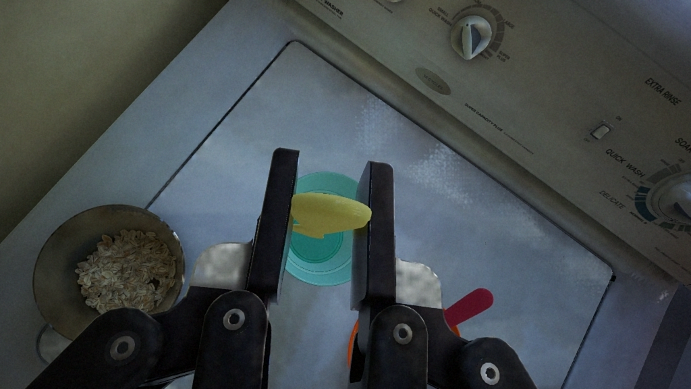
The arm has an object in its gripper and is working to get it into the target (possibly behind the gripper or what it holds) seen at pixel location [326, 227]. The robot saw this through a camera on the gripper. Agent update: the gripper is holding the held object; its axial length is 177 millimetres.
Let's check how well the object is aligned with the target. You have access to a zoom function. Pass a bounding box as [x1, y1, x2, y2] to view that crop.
[180, 169, 400, 389]
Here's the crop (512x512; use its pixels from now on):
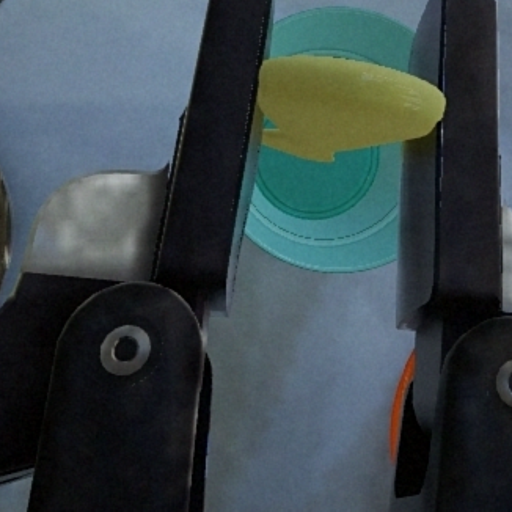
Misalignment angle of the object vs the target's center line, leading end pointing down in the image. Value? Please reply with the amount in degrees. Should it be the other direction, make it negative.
-0.1
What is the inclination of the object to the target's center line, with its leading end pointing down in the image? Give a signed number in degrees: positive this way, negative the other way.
-0.1
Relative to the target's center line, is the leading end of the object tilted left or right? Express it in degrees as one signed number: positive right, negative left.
0.8
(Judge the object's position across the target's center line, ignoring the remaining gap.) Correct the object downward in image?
No
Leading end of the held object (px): x=313, y=159
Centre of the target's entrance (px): x=341, y=136
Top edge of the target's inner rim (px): x=342, y=10
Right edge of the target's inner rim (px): x=467, y=137
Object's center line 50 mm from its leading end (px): x=322, y=151
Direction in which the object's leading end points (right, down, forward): [-0.13, 0.16, 0.98]
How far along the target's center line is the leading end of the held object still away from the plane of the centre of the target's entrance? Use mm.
Hard to tell from nearly end-on: probably 0 to 22 mm. A side view would help.
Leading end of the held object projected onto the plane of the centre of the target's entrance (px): x=312, y=159
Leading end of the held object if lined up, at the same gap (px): x=343, y=135
